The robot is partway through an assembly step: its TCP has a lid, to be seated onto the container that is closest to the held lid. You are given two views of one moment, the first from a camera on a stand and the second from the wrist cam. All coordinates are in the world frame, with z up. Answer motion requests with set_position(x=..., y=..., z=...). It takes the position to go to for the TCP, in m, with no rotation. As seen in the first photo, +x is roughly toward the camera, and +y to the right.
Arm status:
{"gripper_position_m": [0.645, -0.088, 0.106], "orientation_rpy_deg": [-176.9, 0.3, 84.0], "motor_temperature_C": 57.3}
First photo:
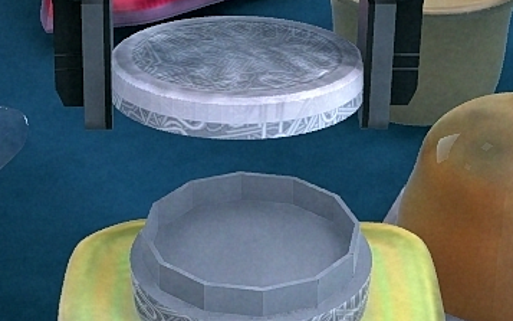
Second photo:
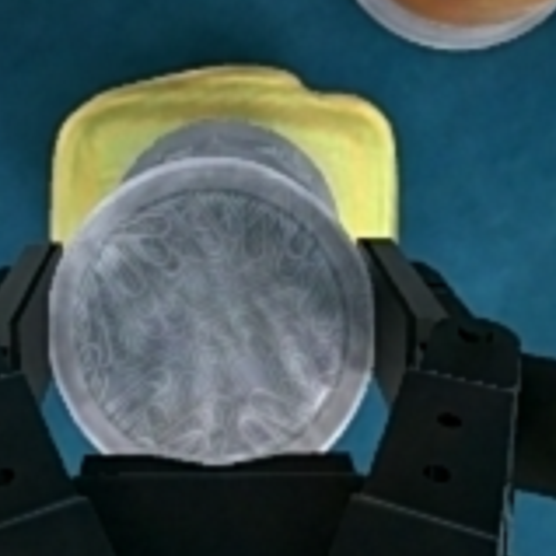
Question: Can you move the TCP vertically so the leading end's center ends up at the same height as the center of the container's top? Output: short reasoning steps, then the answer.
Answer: Now at [0.645, -0.088, 0.106]
Move by [0.000, 0.000, -0.040]
x: 0.645 + 0.000 = 0.645
y: -0.088 + 0.000 = -0.088
z: 0.106 - 0.040 = 0.066
Final answer: set_position(x=0.645, y=-0.088, z=0.066)
